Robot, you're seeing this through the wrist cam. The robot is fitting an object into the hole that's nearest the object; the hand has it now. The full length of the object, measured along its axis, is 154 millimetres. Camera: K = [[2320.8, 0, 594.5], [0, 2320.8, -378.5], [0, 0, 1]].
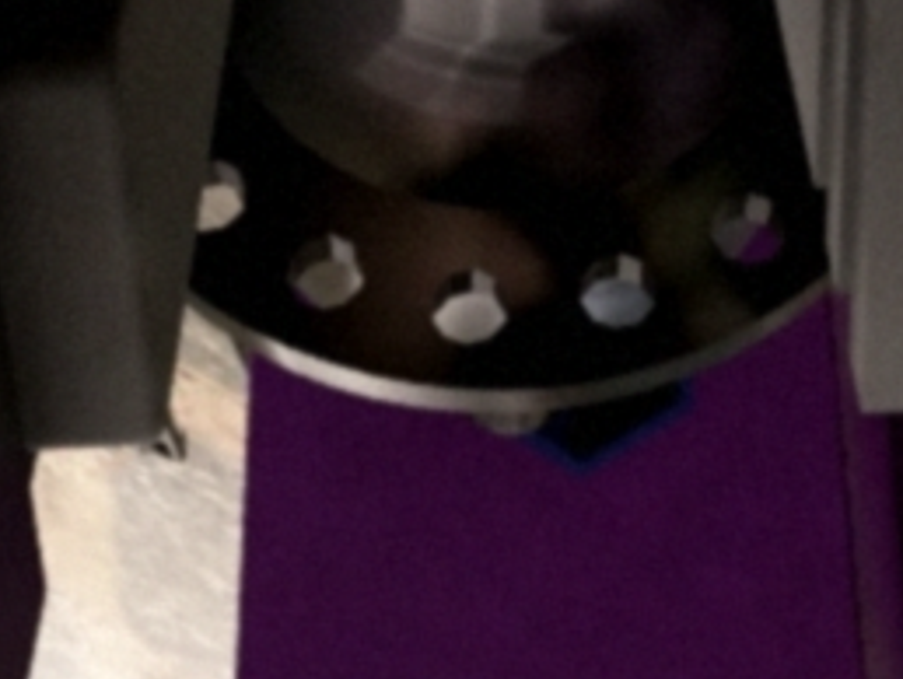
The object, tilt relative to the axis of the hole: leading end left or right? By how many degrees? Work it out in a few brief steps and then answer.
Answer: Leading end at [512, 381]
30 mm back along its center line: [509, 176]
If it were straight, that would be at [369, 237]
The difference has a component of 132.1 px right
At about 17.78 px/mm, that's 132.1 / 17.78 = 7.4 mm
Its back end leans asin(7.4 / 30) = 14° that way, so its leading end points left
=> left, 14 degrees
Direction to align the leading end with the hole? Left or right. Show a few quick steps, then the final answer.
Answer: Leading end at [512, 381], hole at [585, 346]
Gap along the axis ≈ 9.2 mm
Pushed straight in, it lands at [547, 416]
Its miss has a component of 37.6 px left
Scale that way ≈ 14.27 px/mm
Offset = 37.6 / 14.27 = 2.6 mm
=> right
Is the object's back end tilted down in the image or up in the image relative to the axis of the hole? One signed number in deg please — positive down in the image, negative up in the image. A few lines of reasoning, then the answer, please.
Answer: Leading end at [512, 381]
30 mm back along its center line: [509, 176]
If it were straight, that would be at [369, 237]
The difference has a component of 57.9 px up in the image
At about 18.05 px/mm, that's 57.9 / 18.05 = 3.2 mm
Its back end leans asin(3.2 / 30) = 6° that way, so its leading end points down in the image
=> -6
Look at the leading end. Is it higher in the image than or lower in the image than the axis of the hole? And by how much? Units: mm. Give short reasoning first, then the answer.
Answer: Leading end at [512, 381], hole at [585, 346]
Gap along the axis ≈ 9.2 mm
Pushed straight in, it lands at [547, 416]
Its miss has a component of 67.5 px down in the image
Scale that way ≈ 14.94 px/mm
Offset = 67.5 / 14.94 = 4.5 mm
=> lower, 4.5 mm
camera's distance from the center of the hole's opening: 16.7 cm
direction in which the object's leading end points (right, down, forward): [-0.02, 0.63, 0.78]
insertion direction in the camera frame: [0.23, 0.53, 0.82]
